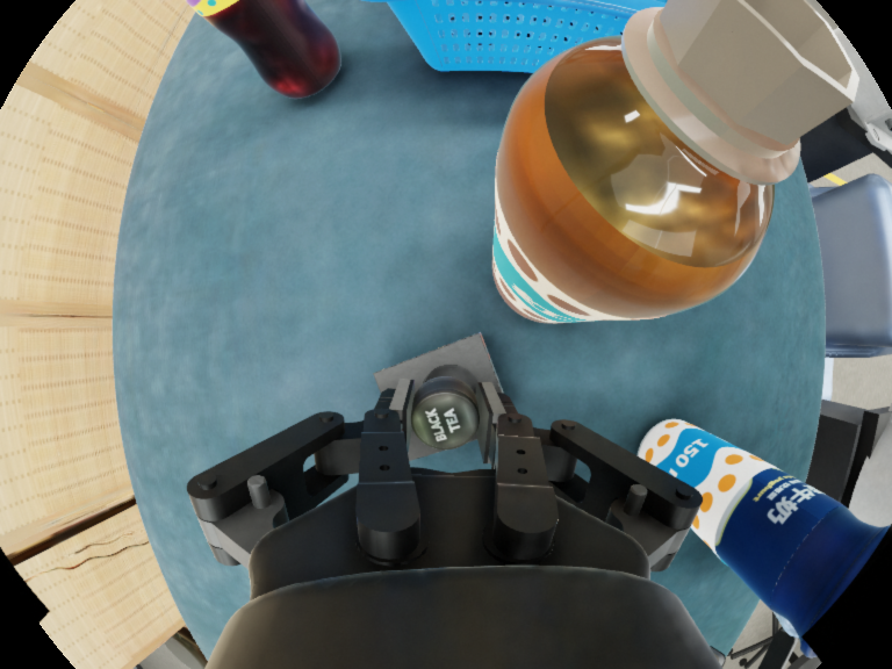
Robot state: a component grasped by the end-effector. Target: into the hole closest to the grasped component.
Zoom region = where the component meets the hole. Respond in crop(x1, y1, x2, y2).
crop(400, 320, 520, 440)
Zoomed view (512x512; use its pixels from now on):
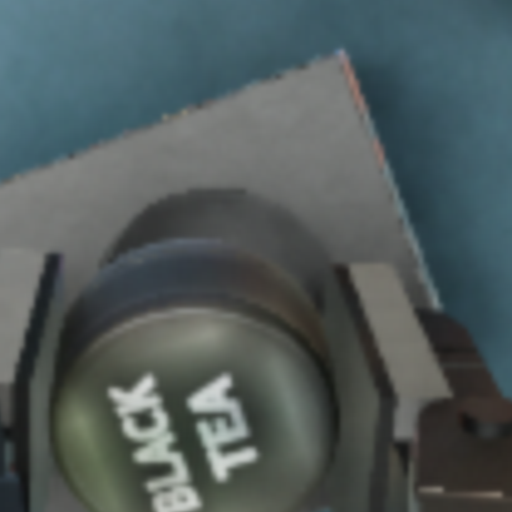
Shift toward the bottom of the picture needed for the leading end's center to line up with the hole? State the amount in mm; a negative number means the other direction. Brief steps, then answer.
Leading end at [192, 366], hole at [216, 316]
Gap along the axis ≈ 19.5 mm
Pushed straight in, it lands at [212, 331]
Its miss has a component of 14.1 px toward the bottom of the picture
Scale that way ≈ 8.06 px/mm
Offset = 14.1 / 8.06 = 1.7 mm
So: -1.7
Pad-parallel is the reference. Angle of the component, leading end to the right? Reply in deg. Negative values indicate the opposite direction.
1
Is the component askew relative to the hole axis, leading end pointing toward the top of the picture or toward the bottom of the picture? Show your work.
Leading end at [192, 366]
10 mm back along its center line: [193, 407]
If it were straight, that would be at [180, 388]
The difference has a component of 19.7 px toward the bottom of the picture
At about 9.45 px/mm, that's 19.7 / 9.45 = 2.1 mm
Its back end leans asin(2.1 / 10) = 12° that way, so its leading end points toward the top of the picture
So: Up
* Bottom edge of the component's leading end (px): [192, 486]
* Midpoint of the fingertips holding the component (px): [193, 365]
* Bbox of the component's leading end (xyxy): [55, 237, 328, 486]
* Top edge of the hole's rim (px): [216, 187]
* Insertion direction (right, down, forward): [0.12, -0.02, 0.99]
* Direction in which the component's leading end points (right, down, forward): [-0.01, -0.23, 0.97]
